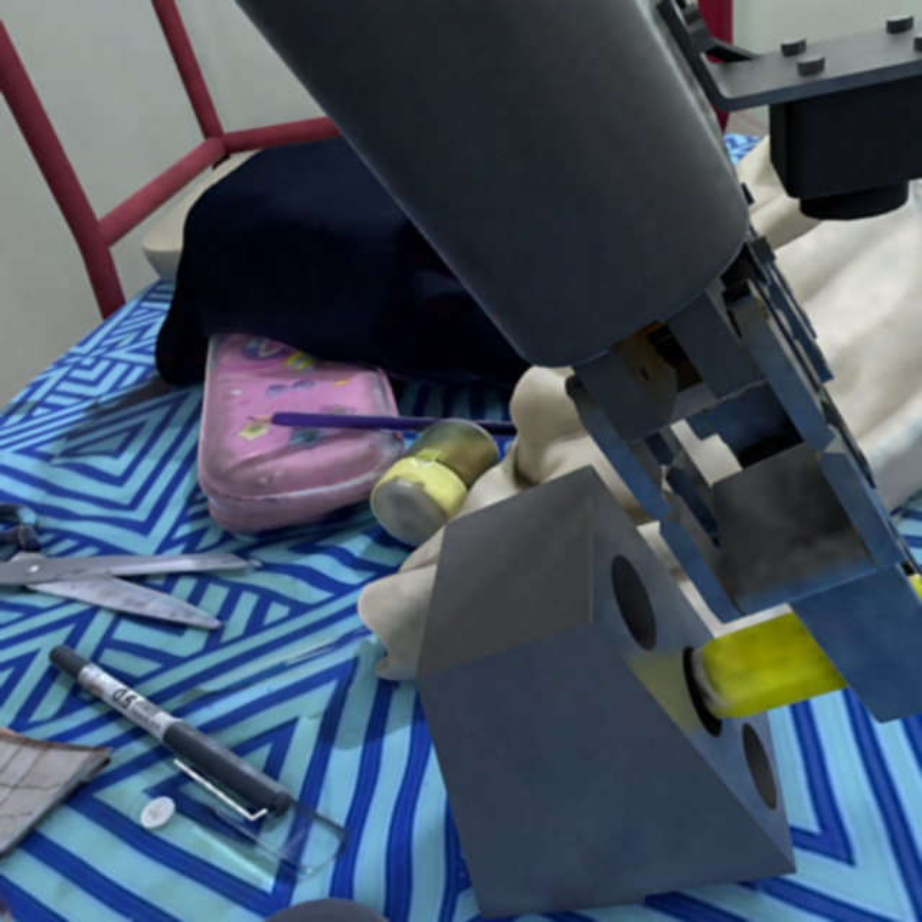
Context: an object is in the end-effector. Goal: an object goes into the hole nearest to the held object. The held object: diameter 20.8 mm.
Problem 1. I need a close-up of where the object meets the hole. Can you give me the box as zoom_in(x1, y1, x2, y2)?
zoom_in(640, 600, 850, 810)
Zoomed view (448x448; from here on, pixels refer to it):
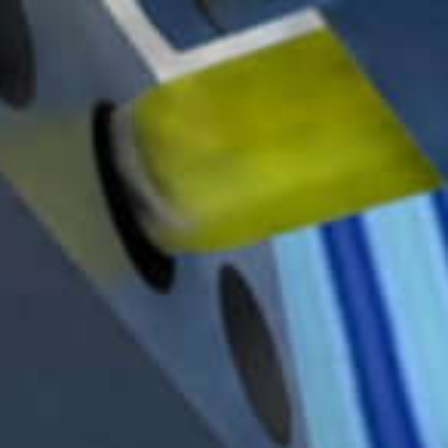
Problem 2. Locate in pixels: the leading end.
[145, 180]
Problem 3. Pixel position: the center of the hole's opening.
[133, 194]
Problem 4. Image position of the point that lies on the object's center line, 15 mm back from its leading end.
[261, 143]
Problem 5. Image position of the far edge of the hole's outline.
[159, 188]
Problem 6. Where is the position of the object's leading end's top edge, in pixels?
[117, 108]
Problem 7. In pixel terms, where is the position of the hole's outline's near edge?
[105, 202]
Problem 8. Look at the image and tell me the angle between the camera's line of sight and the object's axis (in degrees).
72
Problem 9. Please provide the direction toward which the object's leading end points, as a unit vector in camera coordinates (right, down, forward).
[-0.78, 0.42, 0.46]
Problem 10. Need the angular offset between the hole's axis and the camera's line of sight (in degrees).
74
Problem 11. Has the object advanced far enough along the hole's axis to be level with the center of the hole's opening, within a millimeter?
Yes
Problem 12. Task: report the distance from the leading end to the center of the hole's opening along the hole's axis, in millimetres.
0.8
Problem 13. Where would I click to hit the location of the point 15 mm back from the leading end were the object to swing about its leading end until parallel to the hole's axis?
[264, 149]
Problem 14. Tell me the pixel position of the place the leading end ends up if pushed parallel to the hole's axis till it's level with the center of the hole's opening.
[139, 182]
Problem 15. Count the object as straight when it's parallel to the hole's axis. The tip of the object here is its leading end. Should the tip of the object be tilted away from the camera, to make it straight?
No
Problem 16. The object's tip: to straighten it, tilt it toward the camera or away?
Toward, by 3°.
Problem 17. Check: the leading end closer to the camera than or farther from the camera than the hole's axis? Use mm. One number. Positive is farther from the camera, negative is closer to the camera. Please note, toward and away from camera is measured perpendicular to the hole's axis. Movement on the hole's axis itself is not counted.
+4.0
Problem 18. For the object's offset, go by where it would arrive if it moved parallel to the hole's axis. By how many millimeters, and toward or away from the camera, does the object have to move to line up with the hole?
4.0 mm toward the camera.
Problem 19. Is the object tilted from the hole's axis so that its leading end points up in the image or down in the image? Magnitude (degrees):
3° down
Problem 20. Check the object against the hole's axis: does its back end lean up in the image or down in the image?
Up
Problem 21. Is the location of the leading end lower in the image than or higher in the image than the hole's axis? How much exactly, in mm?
1.3 mm higher
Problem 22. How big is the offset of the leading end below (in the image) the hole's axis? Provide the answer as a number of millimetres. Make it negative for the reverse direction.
-1.3
